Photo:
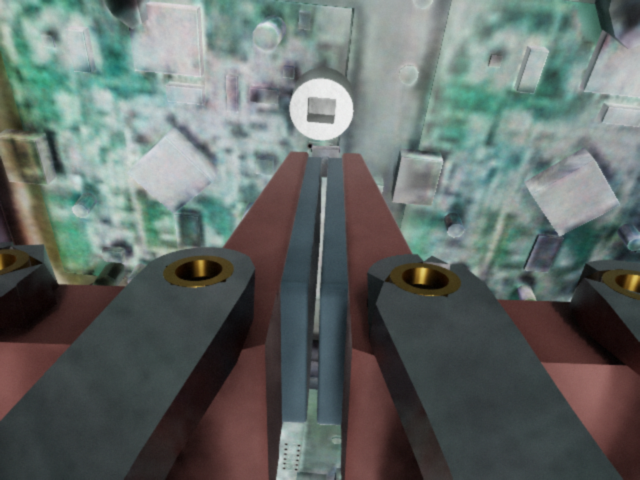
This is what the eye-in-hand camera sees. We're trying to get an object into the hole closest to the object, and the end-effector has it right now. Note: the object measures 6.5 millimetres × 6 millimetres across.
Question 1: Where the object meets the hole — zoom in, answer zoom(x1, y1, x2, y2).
zoom(260, 30, 420, 190)
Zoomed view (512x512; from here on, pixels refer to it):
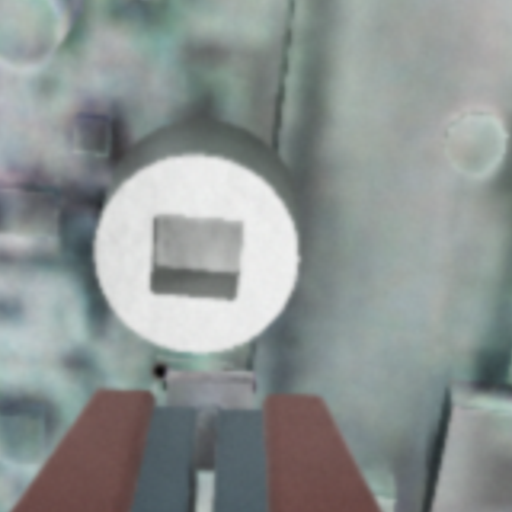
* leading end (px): (210, 405)
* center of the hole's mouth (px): (196, 257)
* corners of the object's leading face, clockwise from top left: (166, 368), (255, 370), (253, 440), (166, 439)
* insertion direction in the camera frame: [0.06, -0.58, 0.81]
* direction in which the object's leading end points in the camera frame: [0.03, -0.44, 0.90]
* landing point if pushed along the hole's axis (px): (221, 297)
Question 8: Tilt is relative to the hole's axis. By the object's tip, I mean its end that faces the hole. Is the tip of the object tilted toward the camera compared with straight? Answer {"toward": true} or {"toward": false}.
{"toward": false}
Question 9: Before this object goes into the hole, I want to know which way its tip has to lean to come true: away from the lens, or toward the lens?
Toward the lens
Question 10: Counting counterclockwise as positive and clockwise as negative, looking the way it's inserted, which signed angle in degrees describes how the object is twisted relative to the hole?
4°
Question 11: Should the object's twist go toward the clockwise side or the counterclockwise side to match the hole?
clockwise
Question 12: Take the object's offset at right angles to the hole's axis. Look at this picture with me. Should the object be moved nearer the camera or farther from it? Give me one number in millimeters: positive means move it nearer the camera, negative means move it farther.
+3.1 mm
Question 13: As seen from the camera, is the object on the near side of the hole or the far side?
far
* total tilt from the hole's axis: 10 degrees
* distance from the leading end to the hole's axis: 4.0 mm
